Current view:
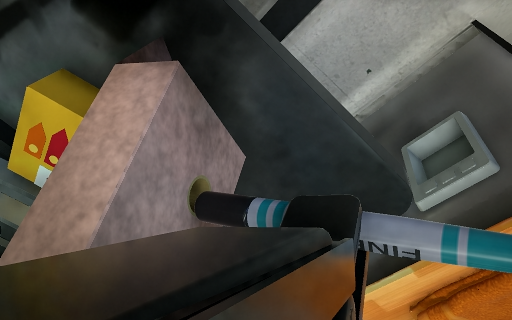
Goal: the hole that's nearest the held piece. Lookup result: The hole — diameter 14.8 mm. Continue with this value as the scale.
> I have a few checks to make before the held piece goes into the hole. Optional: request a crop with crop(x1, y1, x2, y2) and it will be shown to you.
crop(150, 80, 350, 280)
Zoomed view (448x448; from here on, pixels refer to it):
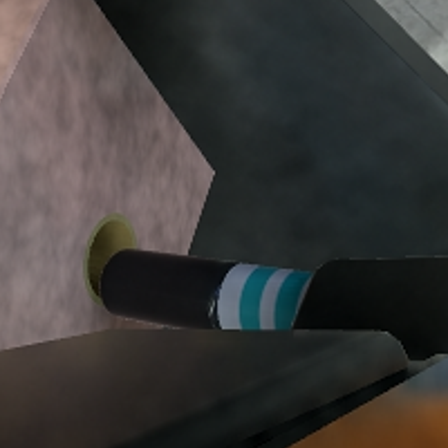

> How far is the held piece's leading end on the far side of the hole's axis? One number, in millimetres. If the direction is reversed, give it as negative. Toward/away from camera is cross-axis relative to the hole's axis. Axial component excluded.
-4.2

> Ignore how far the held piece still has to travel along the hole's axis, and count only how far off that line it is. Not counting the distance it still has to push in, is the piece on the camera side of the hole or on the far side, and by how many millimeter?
On the camera side, 4.2 mm.

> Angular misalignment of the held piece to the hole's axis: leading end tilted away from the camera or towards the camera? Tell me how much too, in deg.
Away, 9 deg

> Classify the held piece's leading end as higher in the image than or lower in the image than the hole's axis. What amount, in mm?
Lower, 3.8 mm

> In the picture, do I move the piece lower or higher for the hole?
Move it higher in the picture.

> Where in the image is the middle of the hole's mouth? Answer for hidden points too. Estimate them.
[111, 259]

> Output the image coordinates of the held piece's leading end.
[118, 282]

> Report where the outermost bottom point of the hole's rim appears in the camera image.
[105, 299]

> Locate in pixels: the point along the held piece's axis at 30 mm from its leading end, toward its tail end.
[260, 303]

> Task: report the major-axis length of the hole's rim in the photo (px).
80 px

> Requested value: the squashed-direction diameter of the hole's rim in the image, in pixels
44 px

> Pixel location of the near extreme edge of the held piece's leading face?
[95, 279]

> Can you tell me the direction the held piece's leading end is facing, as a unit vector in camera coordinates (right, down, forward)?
[-0.83, -0.04, 0.56]

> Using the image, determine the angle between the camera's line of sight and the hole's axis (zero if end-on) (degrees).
56 deg

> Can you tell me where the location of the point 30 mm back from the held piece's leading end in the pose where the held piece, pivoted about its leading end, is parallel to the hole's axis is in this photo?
[273, 305]

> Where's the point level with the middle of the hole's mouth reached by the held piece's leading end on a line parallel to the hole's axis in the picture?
[95, 278]

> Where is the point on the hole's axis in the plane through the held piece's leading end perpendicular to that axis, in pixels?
[134, 262]

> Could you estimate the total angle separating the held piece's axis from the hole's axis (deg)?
9 deg
